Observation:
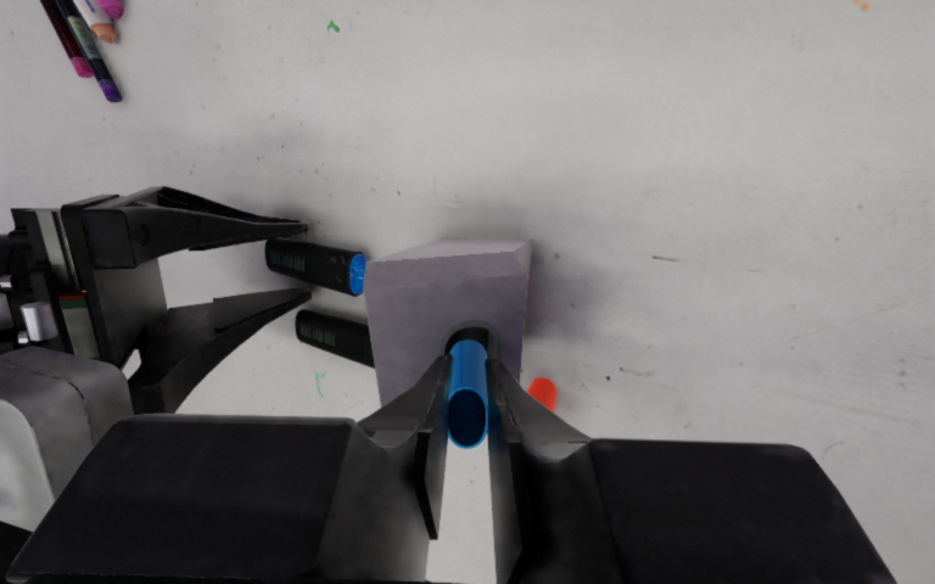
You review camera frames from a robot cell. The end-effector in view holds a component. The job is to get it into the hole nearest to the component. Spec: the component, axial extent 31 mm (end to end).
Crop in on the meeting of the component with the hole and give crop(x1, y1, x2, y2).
crop(350, 320, 530, 500)
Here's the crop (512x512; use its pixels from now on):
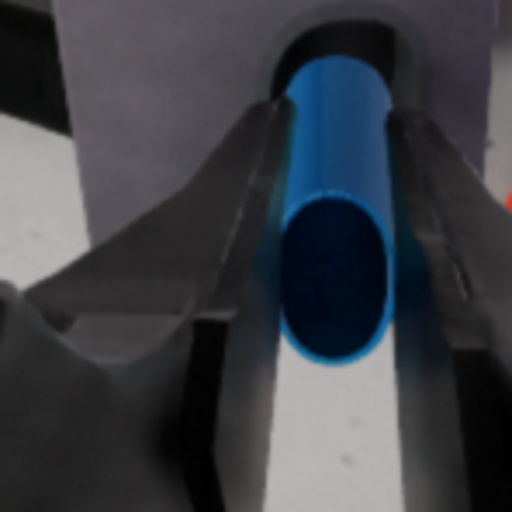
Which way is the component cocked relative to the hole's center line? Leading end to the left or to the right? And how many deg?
right, 9.3°
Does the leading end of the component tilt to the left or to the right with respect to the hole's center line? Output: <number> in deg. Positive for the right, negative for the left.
9.3
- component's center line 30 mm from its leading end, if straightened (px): (380, 298)
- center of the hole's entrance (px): (344, 112)
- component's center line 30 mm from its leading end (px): (333, 277)
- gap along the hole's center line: 3.5 mm
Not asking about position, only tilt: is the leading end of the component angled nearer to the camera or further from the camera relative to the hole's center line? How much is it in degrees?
further, 9.5°
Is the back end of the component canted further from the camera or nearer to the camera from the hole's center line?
nearer
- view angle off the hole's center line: 40.2°
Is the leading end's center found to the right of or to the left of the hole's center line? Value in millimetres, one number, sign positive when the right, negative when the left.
-1.9
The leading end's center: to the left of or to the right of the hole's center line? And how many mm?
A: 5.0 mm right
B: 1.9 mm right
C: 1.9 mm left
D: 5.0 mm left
C
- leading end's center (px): (338, 138)
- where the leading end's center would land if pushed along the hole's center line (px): (333, 123)
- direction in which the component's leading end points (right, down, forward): [0.02, -0.38, 0.93]
